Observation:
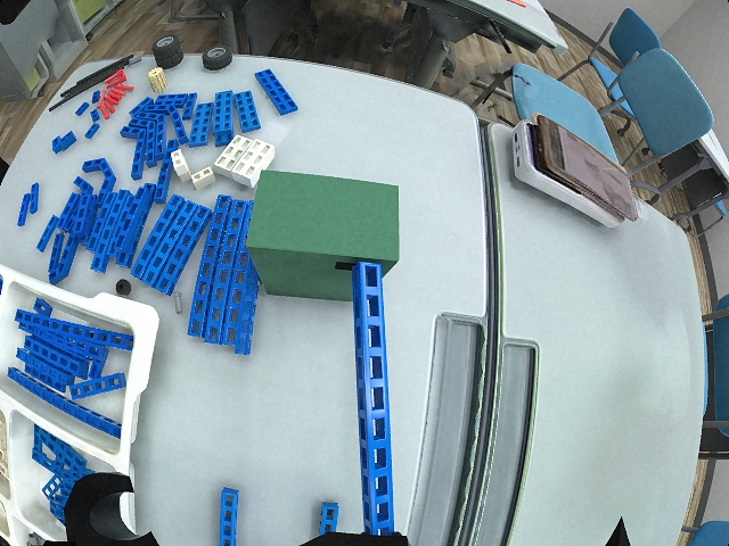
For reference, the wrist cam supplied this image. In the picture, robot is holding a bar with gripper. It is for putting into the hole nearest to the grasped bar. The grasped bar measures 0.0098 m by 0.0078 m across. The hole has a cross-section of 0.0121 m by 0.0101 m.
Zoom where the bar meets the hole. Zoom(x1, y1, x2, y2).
zoom(310, 240, 430, 360)
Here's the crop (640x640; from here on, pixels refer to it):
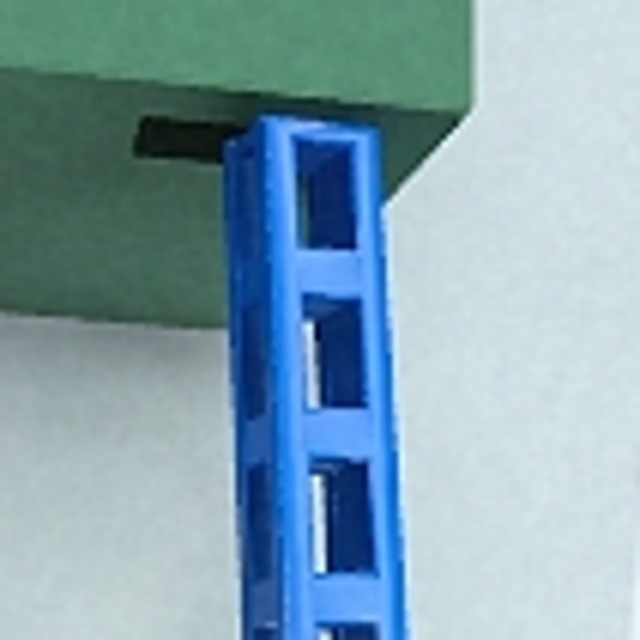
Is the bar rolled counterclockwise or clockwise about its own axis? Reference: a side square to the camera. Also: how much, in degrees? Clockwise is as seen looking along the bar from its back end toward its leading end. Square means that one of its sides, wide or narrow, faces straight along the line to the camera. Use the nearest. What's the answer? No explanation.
Clockwise, 27°
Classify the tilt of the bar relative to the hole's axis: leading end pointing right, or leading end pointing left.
Left
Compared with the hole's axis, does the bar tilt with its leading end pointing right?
No
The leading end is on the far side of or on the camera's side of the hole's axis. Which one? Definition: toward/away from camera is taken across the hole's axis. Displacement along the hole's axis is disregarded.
Camera's side
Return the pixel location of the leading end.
[299, 135]
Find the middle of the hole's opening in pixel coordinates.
[209, 143]
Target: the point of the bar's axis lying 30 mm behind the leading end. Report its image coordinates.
[319, 535]
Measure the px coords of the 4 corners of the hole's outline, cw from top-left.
[141, 115], [296, 130], [272, 169], [127, 155]
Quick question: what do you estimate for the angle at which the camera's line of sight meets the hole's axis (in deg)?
72°
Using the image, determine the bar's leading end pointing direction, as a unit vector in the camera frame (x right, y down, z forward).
[-0.05, -0.95, 0.30]
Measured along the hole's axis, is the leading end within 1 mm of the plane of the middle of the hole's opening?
Yes
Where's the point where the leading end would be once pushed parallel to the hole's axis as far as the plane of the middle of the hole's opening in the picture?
[300, 123]
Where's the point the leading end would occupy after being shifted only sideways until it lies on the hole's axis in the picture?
[208, 154]
